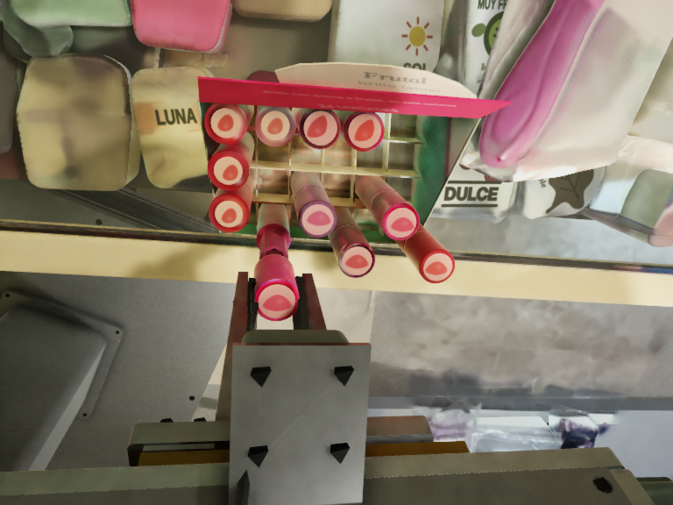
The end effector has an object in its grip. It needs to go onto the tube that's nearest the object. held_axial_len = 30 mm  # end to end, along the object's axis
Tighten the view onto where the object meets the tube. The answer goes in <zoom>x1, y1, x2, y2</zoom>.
<zoom>210, 220, 310, 320</zoom>
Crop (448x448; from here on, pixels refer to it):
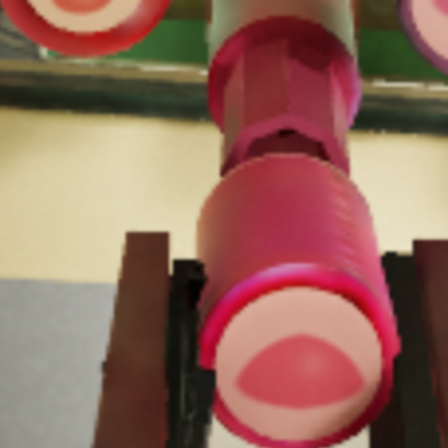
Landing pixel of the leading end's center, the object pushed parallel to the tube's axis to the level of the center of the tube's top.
(284,194)
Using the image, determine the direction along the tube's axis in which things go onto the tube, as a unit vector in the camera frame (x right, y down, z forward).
[-0.12, -0.33, 0.94]
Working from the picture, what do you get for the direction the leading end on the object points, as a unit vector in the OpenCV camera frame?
[-0.15, -0.32, 0.94]
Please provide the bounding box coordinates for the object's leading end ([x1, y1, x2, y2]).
[195, 151, 374, 318]
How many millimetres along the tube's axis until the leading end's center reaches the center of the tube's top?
11.5 mm
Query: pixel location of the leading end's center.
(285,236)
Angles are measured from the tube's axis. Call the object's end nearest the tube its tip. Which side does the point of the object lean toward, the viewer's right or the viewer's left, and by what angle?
The viewer's left, 2°
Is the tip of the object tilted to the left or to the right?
The tip is tilted to the left.
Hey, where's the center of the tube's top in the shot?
(286,175)
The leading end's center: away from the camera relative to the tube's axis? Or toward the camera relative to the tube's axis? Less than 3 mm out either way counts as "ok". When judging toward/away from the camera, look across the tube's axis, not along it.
ok
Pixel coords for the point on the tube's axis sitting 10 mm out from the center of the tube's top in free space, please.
(287,210)
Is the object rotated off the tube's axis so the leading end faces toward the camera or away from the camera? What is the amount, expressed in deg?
0°
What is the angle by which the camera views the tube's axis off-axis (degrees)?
20
